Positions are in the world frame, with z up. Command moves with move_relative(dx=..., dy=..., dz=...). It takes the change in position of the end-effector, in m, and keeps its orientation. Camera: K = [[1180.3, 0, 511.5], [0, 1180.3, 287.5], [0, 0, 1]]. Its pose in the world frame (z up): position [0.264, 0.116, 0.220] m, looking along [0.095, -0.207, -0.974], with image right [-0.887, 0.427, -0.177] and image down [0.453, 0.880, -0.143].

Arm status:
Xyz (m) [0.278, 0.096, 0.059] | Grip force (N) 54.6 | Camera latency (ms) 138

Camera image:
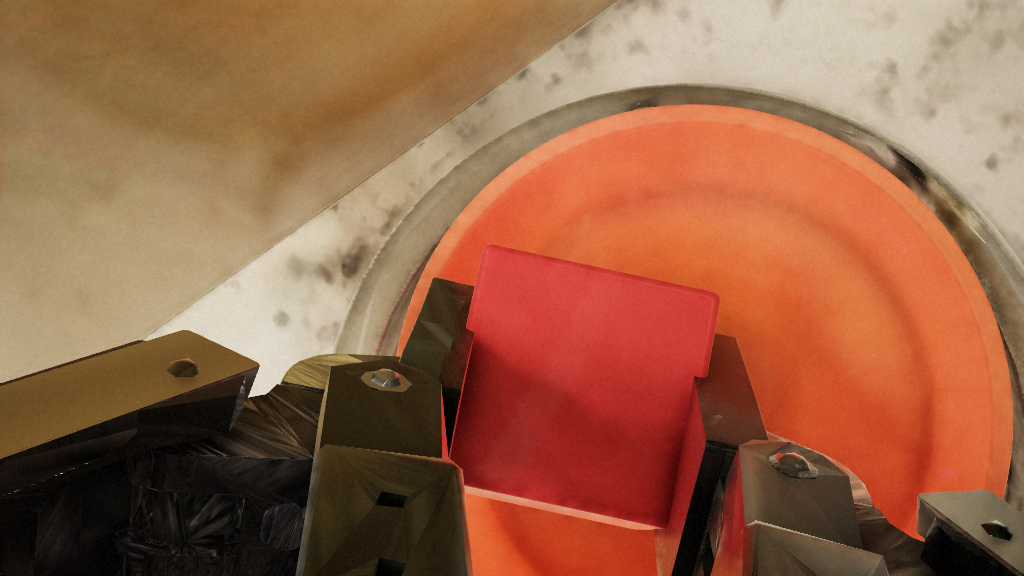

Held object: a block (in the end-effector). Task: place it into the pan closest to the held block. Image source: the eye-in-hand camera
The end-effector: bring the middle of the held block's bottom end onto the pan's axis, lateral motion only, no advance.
move_relative(dx=-0.017, dy=0.007, dz=0.000)
